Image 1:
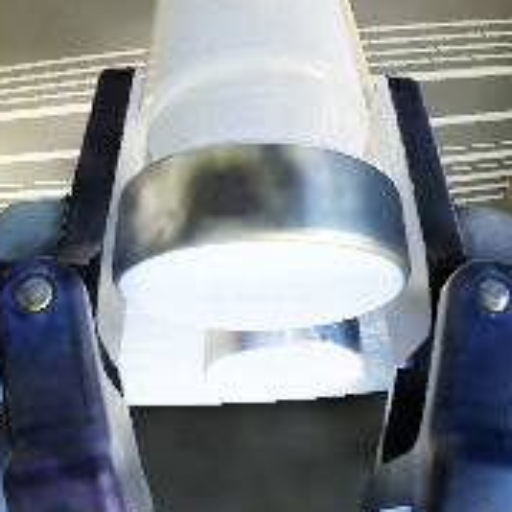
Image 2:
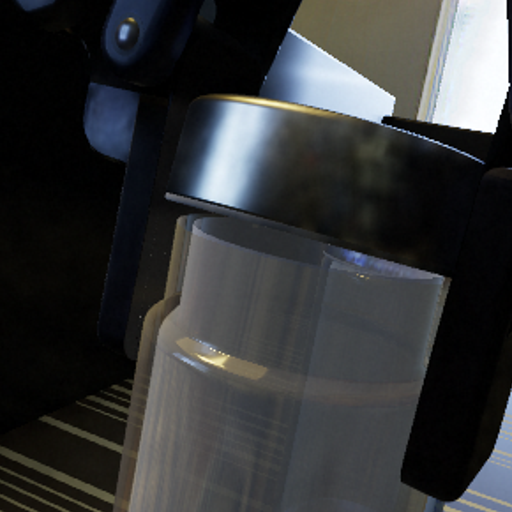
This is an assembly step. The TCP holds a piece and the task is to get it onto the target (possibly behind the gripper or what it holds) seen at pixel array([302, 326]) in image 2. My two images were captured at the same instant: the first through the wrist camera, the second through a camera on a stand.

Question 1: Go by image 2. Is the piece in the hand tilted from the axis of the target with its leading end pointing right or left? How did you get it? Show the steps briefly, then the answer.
Leading end at (322, 242)
10 mm back along its center line: (342, 172)
If it were straight, that would be at (337, 170)
The difference has a component of 5.4 px right
At about 7.37 px/mm, that's 5.4 / 7.37 = 0.7 mm
Its tail end leans asin(0.7 / 10) = 4° that way, so its leading end points left
So: Left

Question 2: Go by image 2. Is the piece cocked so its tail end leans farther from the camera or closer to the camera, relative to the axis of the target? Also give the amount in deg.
8° farther

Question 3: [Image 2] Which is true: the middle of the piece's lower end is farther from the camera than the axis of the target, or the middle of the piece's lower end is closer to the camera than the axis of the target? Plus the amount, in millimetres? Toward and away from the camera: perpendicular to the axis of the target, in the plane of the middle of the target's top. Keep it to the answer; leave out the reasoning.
0.2 mm closer
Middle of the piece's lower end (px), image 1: (259, 214)
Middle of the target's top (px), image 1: (259, 155)
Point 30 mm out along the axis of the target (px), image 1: (267, 317)
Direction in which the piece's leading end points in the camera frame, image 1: [-0.01, -0.83, 0.56]
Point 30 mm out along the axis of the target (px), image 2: (345, 112)
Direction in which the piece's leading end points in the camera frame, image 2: [-0.27, 0.96, 0.02]
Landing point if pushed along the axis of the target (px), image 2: (305, 327)
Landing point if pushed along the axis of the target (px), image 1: (256, 155)

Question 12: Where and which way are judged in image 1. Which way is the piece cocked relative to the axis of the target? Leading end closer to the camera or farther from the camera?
Closer
